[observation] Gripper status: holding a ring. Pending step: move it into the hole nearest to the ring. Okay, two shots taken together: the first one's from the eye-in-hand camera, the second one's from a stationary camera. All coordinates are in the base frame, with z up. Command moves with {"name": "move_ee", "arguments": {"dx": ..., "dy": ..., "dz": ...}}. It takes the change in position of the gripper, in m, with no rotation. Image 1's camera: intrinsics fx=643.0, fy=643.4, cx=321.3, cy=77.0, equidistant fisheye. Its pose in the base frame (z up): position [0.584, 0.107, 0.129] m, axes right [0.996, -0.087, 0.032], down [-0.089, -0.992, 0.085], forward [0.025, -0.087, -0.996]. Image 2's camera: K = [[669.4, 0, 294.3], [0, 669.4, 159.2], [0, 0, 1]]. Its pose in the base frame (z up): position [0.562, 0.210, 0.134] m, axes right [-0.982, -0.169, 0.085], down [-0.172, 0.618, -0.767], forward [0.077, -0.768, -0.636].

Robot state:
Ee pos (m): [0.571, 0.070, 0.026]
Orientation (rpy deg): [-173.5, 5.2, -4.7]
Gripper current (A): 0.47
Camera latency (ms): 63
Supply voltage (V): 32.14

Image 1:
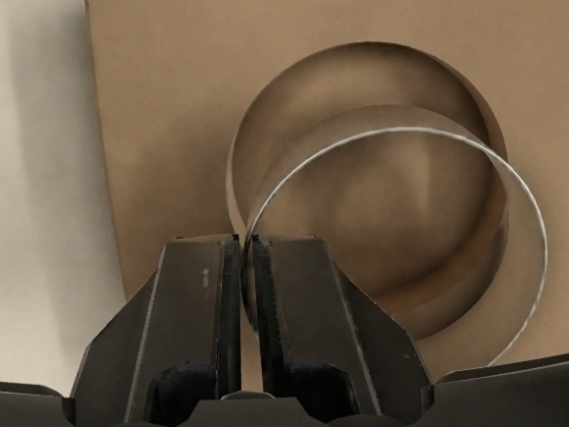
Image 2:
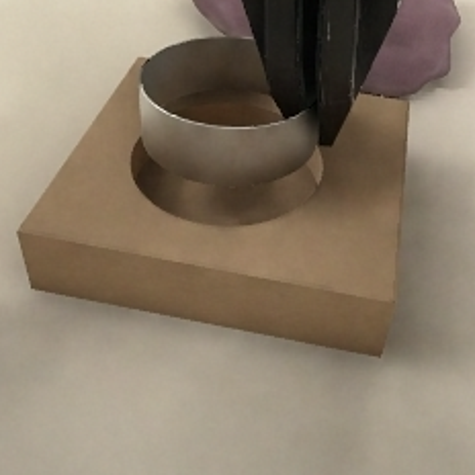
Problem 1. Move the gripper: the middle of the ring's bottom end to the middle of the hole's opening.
{"name": "move_ee", "arguments": {"dx": -0.002, "dy": 0.009, "dz": -0.002}}
